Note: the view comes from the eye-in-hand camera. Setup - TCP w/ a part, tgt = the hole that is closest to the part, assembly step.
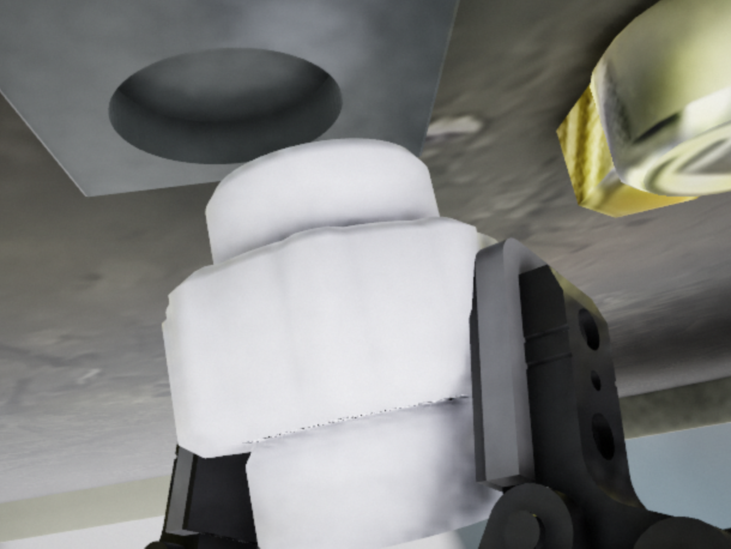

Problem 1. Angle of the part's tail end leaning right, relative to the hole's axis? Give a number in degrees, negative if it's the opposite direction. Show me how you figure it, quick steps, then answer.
Leading end at x=316, y=184
50 mm back along its center line: x=369, y=446
If it were straight, that would be at x=354, y=448
The difference has a component of 15.5 px right
At about 5.73 px/mm, that's 15.5 / 5.73 = 2.7 mm
Its tail end leans asin(2.7 / 50) = 3° that way, so its leading end points left
Answer: 3
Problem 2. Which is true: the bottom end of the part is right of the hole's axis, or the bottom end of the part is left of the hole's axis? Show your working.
Leading end at x=316, y=184, hole at x=229, y=113
Gap along the axis ≈ 17.0 mm
Pushed straight in, it lands at x=305, y=106
Its miss has a component of 76.3 px right
Scale that way ≈ 5.09 px/mm
Offset = 76.3 / 5.09 = 15.0 mm
Answer: Right
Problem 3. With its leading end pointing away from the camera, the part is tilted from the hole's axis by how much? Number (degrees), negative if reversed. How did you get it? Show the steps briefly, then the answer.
If it were straight, the part would be seen about 67° from end-on
It's seen about 69° from end-on
Its tail end leans 69 - 67 = 2° away from the camera, so its leading end points towards the camera
Answer: -2
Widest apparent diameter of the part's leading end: 215 px
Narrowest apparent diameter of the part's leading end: 79 px
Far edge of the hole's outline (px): x=240, y=162
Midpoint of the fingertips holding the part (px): x=365, y=326
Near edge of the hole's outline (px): x=214, y=48
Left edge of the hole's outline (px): x=112, y=125
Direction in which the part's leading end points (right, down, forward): [-0.21, -0.95, 0.25]
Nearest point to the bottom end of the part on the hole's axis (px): x=238, y=193
